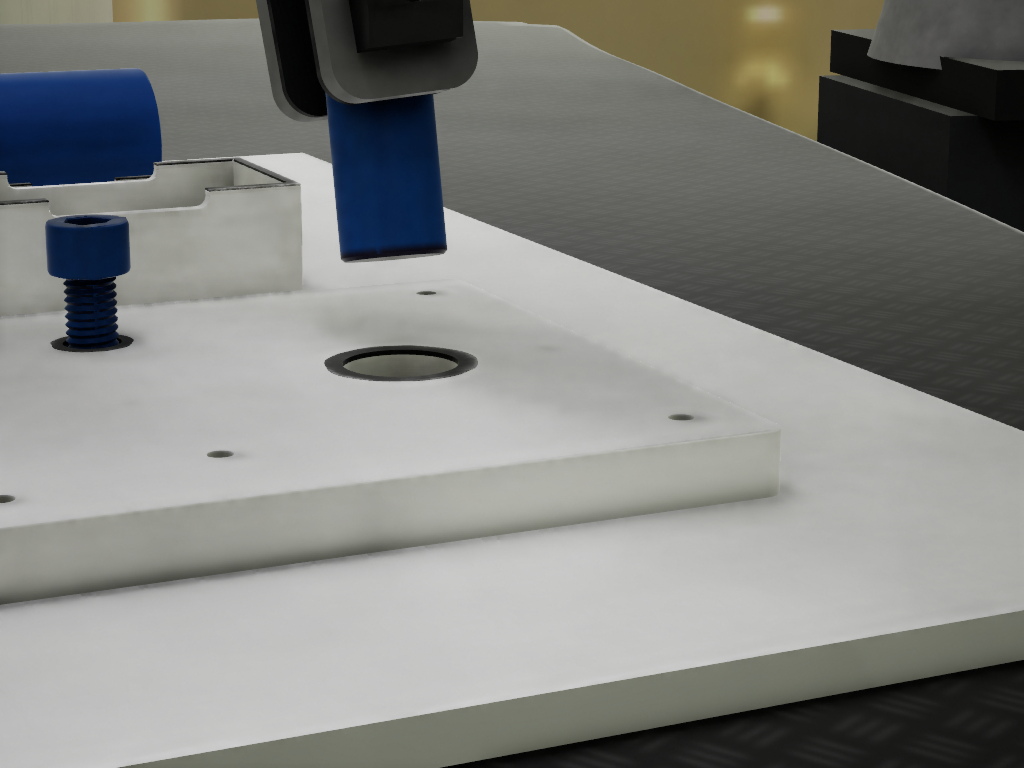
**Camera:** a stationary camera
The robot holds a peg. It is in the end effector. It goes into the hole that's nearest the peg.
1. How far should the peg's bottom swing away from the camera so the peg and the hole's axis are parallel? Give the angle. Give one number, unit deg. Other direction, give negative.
13
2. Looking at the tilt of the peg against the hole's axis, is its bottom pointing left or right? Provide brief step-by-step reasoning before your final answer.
Bottom at [394, 258]
20 mm back along its center line: [381, 121]
If it were straight, that would be at [392, 121]
The difference has a component of 10.8 px left
At about 6.92 px/mm, that's 10.8 / 6.92 = 1.6 mm
Its top leans asin(1.6 / 20) = 5° that way, so its bottom points right
So: Right
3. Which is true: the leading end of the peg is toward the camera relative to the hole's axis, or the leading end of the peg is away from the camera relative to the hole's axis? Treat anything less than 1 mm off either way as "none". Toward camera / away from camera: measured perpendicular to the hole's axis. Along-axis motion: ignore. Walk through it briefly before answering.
Bottom at [394, 258], hole at [400, 362]
Gap along the axis ≈ 15.3 mm
Pushed straight in, it lands at [395, 360]
Its miss has a component of 3.0 px away from the camera
Scale that way ≈ 1.58 px/mm
Offset = 3.0 / 1.58 = 1.9 mm
So: Away
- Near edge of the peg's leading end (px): [393, 256]
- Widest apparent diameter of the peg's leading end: 107 px
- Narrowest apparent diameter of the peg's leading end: 4 px
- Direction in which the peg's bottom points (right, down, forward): [0.09, 1.00, 0.03]
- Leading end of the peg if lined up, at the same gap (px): [399, 260]
